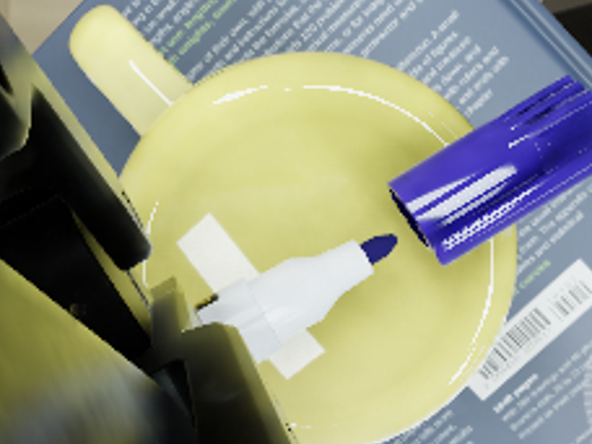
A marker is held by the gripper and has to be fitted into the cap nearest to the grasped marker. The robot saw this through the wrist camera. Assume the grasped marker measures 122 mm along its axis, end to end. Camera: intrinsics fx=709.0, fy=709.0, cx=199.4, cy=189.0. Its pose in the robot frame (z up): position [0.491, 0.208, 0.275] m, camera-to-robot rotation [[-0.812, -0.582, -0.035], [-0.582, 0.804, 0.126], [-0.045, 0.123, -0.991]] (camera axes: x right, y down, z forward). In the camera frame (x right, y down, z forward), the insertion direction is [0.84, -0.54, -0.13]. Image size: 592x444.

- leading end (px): [397, 236]
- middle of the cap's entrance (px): [408, 217]
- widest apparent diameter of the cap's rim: 70 px
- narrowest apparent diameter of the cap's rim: 7 px
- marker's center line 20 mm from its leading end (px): [303, 289]
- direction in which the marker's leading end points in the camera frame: [0.87, -0.49, 0.02]
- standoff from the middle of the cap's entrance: 4.0 mm
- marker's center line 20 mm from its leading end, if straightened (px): [305, 292]
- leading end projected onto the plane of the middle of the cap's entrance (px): [416, 225]

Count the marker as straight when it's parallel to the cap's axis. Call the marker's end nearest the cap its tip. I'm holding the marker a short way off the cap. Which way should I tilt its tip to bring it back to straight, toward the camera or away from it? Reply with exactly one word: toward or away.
toward

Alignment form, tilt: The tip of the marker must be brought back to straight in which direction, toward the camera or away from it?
The tip must be brought back 9° toward the camera.

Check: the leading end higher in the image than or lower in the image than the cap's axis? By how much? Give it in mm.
2.0 mm lower

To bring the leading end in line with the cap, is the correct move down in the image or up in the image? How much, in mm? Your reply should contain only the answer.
2.0 mm up

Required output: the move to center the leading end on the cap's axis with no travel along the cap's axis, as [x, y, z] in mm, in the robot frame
[0.6, -0.4, -5.0]

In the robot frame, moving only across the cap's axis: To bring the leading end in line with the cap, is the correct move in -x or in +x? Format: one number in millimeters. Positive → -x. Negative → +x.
-0.6

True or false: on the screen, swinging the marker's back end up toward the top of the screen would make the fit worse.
True

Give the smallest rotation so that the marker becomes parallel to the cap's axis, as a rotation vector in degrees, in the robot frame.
[-7, 3, 4]

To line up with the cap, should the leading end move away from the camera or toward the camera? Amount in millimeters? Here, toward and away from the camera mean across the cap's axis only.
Can't tell exactly from this view: probably between 10.0 mm toward and 12.0 mm away. I'd look again from closer, or from another side.

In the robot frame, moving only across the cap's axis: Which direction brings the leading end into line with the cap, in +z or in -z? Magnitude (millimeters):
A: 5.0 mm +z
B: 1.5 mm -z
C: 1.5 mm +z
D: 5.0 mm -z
D
